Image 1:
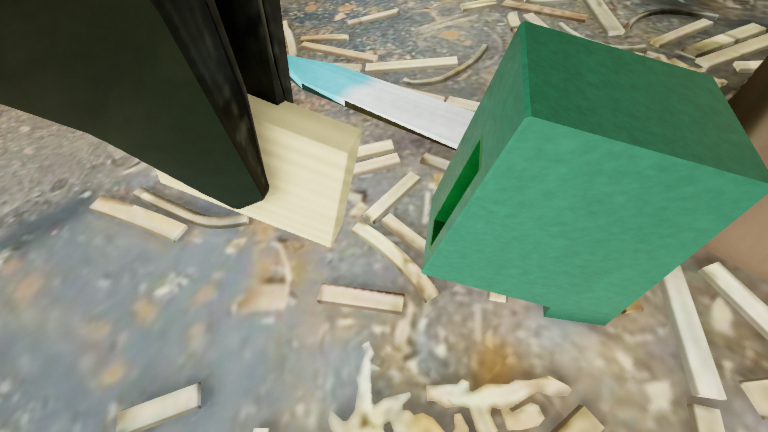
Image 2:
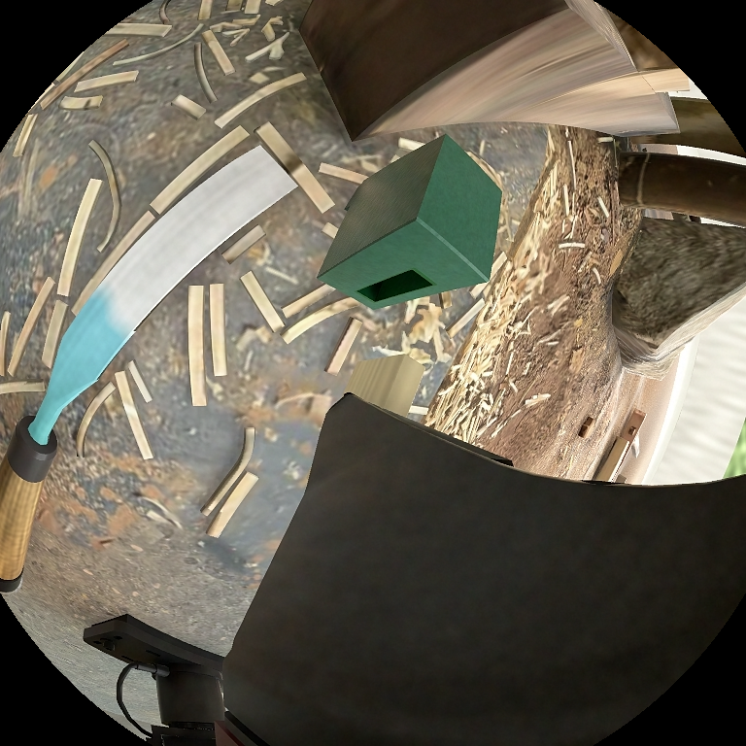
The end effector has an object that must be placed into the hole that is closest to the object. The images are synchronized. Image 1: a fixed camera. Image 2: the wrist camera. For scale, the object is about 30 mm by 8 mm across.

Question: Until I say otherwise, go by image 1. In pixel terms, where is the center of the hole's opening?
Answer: (452, 199)
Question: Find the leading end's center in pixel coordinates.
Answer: (344, 195)
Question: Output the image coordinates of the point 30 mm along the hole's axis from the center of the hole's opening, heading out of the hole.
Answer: (324, 165)
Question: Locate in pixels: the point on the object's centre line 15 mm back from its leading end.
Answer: (279, 171)
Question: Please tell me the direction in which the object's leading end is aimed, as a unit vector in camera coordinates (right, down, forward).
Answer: [0.93, 0.36, -0.01]
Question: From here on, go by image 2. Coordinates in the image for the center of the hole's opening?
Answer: (390, 287)
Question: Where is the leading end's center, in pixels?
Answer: (387, 363)
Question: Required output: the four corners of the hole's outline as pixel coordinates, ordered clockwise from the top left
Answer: (356, 291), (411, 269), (433, 285), (375, 302)
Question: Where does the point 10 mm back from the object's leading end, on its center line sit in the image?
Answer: (375, 392)
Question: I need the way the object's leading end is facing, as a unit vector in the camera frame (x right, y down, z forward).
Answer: [0.39, -0.89, 0.24]
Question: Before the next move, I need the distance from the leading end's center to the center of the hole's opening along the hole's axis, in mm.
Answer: 23.5 mm
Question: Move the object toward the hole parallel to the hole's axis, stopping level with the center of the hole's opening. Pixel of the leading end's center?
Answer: (408, 298)
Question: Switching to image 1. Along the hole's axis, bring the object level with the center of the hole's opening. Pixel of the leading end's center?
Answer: (450, 224)
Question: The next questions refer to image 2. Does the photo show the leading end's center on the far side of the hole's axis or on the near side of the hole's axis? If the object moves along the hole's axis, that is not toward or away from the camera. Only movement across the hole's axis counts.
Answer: Far side
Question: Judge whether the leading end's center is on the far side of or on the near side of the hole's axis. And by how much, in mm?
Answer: Far side, 3.3 mm
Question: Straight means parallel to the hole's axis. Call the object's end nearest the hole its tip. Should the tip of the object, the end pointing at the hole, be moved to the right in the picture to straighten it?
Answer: No
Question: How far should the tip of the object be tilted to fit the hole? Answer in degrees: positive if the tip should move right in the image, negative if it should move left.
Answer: -5°
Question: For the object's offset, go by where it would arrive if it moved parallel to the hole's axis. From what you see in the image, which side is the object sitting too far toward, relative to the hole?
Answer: The right
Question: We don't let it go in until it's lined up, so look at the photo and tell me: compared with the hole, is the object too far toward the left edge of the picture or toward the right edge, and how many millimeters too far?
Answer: Toward the right edge, 6.5 mm
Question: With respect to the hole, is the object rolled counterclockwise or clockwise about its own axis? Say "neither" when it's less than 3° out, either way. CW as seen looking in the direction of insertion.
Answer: Counterclockwise
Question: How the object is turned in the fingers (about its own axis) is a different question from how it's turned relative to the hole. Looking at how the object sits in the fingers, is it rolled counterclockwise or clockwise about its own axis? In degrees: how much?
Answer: Counterclockwise, 7°
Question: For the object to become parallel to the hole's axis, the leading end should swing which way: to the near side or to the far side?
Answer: Near side
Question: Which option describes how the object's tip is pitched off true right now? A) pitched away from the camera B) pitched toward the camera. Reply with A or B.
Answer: A
